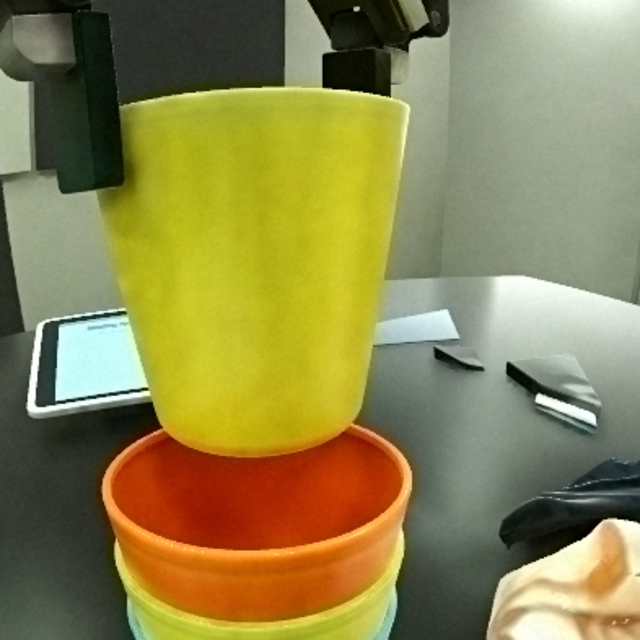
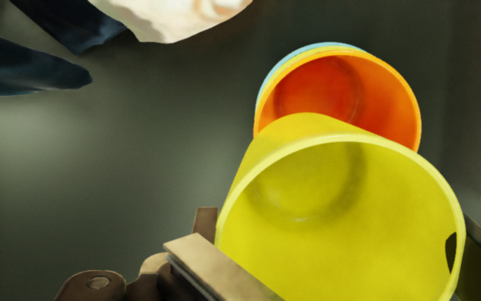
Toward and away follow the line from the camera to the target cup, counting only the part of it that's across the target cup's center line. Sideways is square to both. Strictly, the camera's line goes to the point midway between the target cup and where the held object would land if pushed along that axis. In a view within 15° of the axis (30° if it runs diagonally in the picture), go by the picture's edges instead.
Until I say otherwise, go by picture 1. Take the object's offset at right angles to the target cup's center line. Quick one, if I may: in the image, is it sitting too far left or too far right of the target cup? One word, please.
right
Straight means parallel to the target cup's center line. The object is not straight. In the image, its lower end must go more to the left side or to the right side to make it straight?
left
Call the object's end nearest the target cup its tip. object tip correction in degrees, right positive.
-2
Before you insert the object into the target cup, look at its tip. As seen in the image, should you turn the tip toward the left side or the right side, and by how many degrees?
The left side, 2 degrees
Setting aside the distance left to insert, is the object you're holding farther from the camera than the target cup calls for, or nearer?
Farther
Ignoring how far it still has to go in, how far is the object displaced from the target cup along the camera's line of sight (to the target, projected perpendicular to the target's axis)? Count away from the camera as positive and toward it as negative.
+22.4 mm
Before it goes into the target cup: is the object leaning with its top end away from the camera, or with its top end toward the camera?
toward
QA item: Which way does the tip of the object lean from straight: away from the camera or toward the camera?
The tip leans 3° away from the camera.
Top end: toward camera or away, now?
toward
